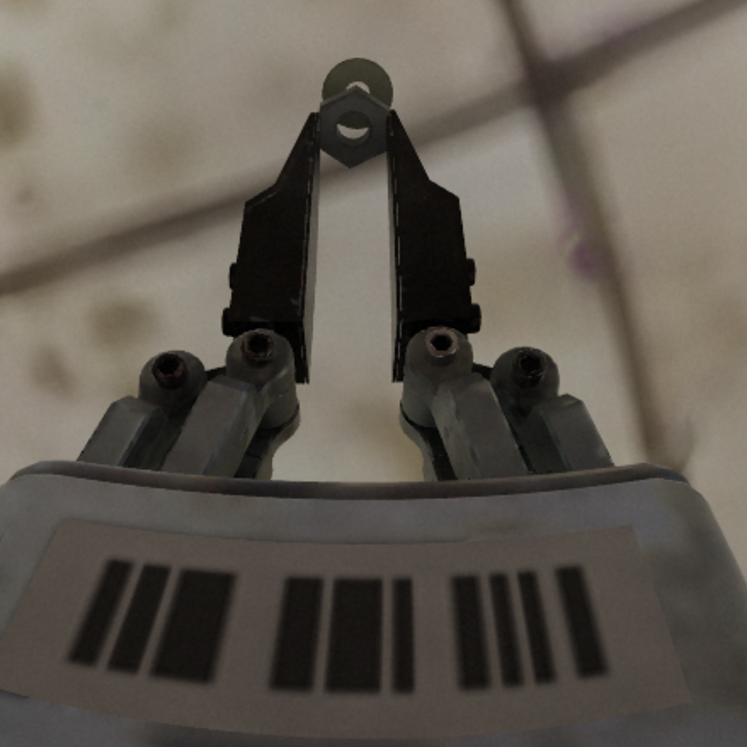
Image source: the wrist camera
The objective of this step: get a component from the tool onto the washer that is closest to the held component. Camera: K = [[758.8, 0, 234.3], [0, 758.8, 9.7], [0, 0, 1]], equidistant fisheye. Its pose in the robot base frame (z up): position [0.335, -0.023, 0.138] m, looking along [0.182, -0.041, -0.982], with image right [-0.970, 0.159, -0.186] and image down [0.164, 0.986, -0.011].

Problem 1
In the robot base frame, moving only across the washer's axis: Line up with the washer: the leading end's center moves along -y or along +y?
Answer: -y

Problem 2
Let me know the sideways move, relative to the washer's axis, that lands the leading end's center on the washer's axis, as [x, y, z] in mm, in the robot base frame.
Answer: [-1.8, -6.1, 0.0]

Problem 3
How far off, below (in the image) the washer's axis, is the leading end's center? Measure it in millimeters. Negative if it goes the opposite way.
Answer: 6
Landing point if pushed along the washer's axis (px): [353, 121]
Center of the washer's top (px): [357, 94]
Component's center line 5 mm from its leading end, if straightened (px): [352, 125]
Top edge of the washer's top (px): [357, 57]

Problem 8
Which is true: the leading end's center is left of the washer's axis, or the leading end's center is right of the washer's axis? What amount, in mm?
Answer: Left, 1 mm

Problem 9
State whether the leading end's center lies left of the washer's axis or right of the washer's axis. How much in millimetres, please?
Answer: Left, 1 mm
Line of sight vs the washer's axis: 6°
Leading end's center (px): [353, 122]

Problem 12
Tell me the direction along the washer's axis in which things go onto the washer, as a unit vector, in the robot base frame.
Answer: [0.00, 0.00, -1.00]

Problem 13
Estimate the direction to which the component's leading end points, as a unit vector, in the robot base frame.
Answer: [0.02, -0.07, -1.00]
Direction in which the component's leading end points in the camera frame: [0.16, -0.06, 0.99]

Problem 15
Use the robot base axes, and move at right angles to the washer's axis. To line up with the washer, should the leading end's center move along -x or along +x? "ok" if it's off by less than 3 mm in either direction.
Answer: ok
